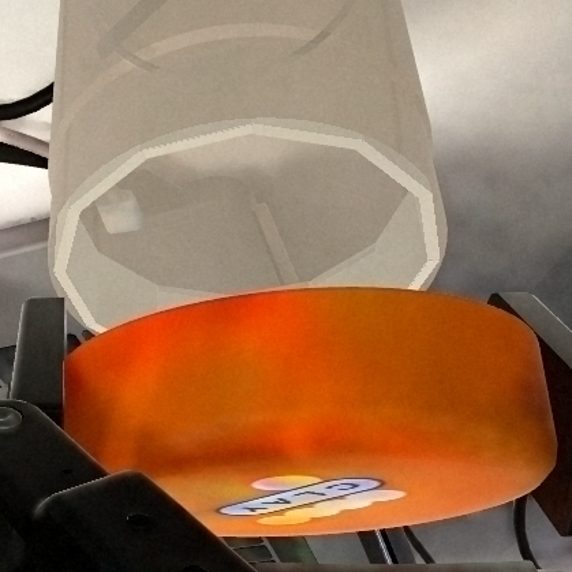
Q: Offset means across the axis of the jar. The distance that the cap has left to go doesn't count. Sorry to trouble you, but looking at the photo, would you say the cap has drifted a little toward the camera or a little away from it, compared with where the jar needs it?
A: toward
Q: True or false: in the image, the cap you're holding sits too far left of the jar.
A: False
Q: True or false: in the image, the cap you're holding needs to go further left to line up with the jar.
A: True
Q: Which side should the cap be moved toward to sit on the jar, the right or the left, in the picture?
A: left
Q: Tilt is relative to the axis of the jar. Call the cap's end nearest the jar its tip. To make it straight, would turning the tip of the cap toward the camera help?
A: No
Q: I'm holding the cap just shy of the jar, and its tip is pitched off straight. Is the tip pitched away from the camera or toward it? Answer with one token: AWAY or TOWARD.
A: TOWARD
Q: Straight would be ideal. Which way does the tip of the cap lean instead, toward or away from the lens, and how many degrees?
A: Toward the lens, 14.7°
